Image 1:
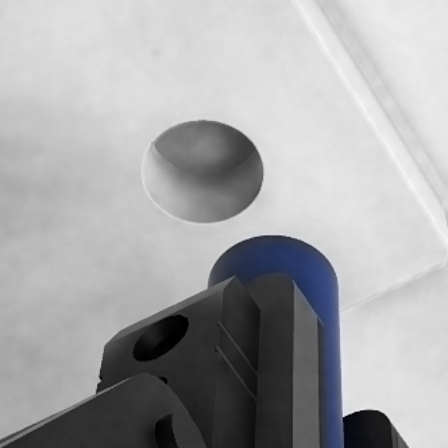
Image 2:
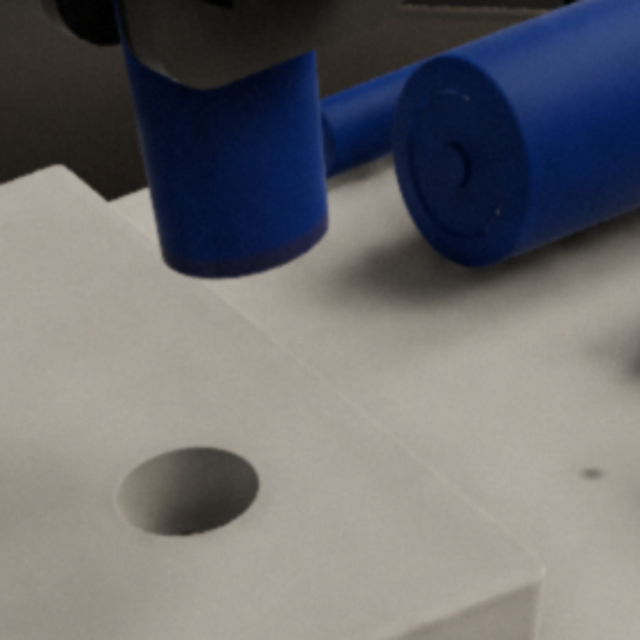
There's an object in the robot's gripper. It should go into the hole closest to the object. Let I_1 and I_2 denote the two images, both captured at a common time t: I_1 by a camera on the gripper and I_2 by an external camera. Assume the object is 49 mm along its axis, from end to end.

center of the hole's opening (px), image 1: [202, 173]
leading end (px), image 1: [273, 287]
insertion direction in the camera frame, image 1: [-0.04, -0.52, 0.85]
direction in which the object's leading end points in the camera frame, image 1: [-0.01, -0.52, 0.85]
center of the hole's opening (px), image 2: [185, 488]
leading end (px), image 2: [243, 241]
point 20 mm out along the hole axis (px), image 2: [161, 346]
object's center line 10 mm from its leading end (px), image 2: [230, 144]
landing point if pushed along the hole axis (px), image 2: [268, 476]
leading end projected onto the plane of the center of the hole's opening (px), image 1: [270, 163]
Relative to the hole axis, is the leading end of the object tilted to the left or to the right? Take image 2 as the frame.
right
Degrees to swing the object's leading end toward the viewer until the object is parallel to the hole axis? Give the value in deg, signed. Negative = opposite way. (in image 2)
0
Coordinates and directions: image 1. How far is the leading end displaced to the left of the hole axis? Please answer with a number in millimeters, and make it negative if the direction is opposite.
-9.5
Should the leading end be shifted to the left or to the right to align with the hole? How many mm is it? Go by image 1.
9.5 mm left
